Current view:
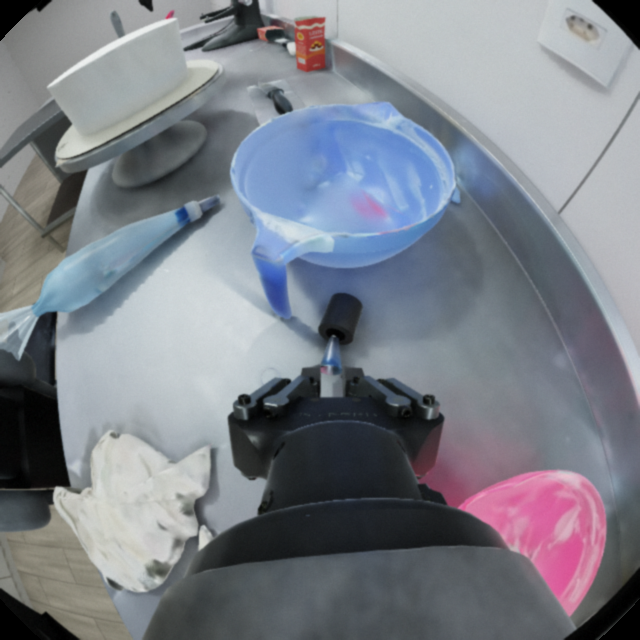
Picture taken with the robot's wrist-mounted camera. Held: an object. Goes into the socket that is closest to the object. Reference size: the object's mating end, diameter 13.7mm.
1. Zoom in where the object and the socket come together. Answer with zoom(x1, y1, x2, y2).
zoom(260, 300, 360, 400)
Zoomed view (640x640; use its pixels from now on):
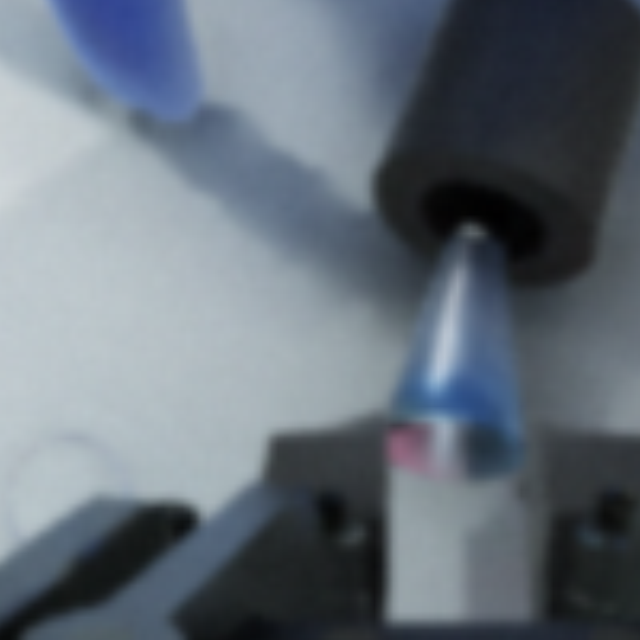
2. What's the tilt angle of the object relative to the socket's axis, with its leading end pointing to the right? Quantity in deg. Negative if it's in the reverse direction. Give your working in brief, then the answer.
Leading end at [476, 232]
30 mm back along its center line: [451, 447]
If it were straight, that would be at [402, 435]
The difference has a component of 50.4 px to the right
At about 8.37 px/mm, that's 50.4 / 8.37 = 6.0 mm
Its back end leans asin(6.0 / 30) = 12° that way, so its leading end points to the left
=> -12
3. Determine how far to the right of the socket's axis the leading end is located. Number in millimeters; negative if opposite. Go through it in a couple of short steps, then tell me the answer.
Leading end at [476, 232], socket at [482, 222]
Gap along the axis ≈ 1.7 mm
Pushed straight in, it lands at [480, 222]
Its miss has a component of 2.3 px to the left
Scale that way ≈ 7.83 px/mm
Offset = 2.3 / 7.83 = 0.3 mm
=> -0.3
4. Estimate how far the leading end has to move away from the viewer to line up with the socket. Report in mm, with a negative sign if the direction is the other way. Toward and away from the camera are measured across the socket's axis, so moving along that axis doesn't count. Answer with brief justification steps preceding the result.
Leading end at [476, 232], socket at [482, 222]
Gap along the axis ≈ 1.7 mm
Pushed straight in, it lands at [480, 222]
Its miss has a component of 0.5 px away from the viewer
Scale that way ≈ 4.05 px/mm
Offset = 0.5 / 4.05 = 0.1 mm
=> -0.1
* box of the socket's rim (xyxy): [418, 181, 547, 261]
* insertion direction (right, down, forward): [0.32, -0.78, 0.54]
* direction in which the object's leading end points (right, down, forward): [0.12, -0.83, 0.55]
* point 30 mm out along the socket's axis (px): [409, 423]
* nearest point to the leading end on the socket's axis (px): [478, 233]
